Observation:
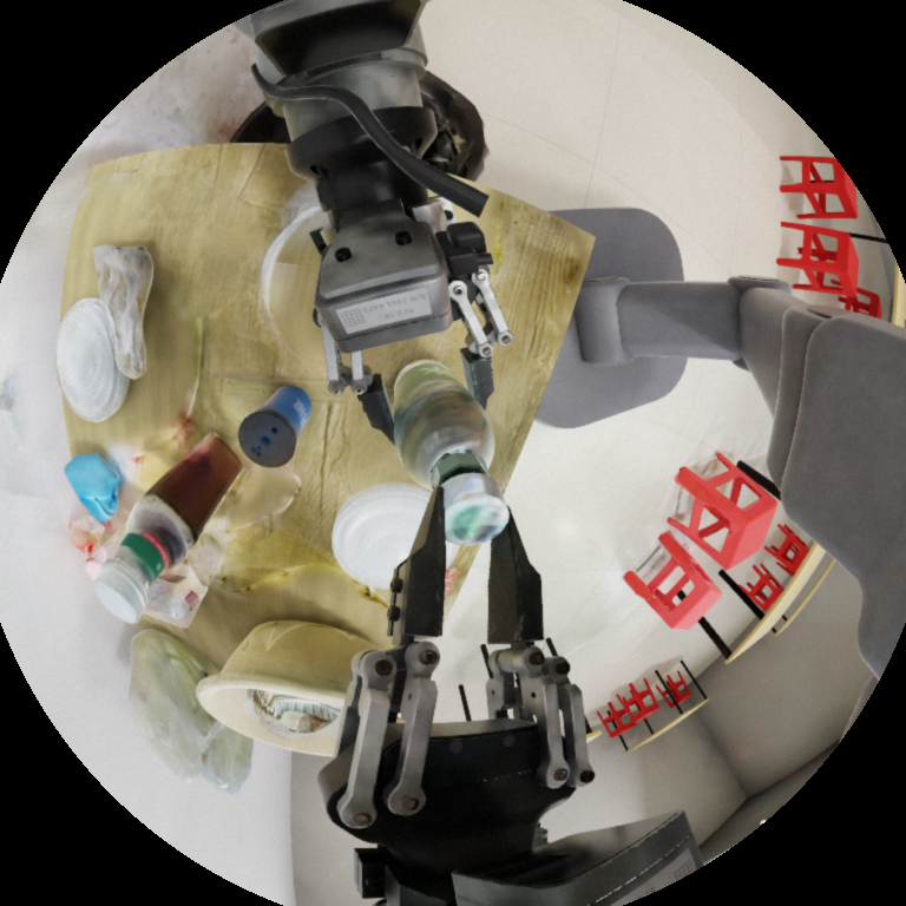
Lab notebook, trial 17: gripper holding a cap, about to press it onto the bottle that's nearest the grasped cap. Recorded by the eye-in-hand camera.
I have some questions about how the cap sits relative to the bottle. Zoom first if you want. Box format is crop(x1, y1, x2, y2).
crop(390, 430, 510, 550)
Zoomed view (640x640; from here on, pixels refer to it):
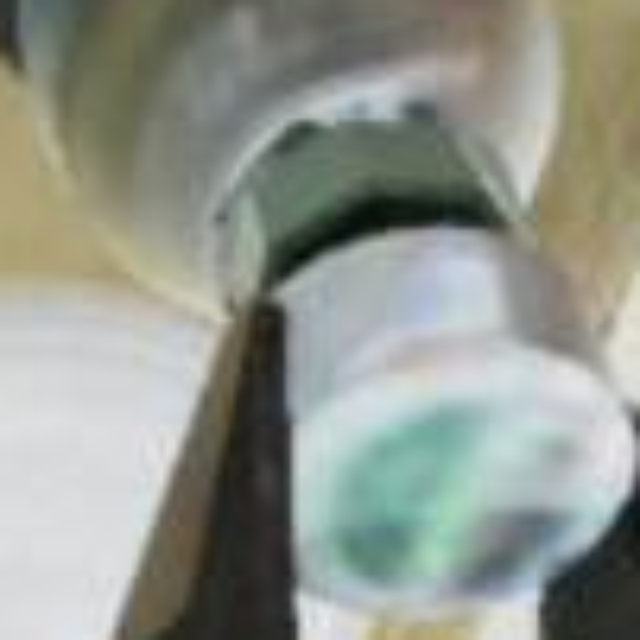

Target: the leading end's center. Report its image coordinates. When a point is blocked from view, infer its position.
(417, 368)

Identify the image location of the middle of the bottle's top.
(397, 311)

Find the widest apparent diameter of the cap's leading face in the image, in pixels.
372 px

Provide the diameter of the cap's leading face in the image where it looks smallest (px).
267 px

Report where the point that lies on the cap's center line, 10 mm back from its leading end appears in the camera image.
(436, 458)

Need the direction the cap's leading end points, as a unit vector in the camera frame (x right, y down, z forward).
[-0.11, -0.59, 0.80]

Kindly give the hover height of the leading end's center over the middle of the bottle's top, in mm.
3.9 mm

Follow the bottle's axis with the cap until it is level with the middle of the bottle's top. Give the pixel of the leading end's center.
(406, 342)

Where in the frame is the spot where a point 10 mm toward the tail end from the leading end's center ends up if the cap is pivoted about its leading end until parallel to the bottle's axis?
(445, 440)

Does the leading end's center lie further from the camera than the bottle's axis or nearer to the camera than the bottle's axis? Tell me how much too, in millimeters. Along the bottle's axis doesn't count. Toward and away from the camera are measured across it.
further, 3.1 mm

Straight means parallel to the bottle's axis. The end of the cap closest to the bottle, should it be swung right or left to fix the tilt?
It should be swung left.

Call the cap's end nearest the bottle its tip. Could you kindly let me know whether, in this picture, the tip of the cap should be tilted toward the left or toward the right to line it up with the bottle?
The tip should be tilted toward the left.

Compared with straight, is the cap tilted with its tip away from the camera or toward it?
It's tilted with its tip toward the camera.

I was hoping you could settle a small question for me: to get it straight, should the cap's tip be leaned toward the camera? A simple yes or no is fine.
No
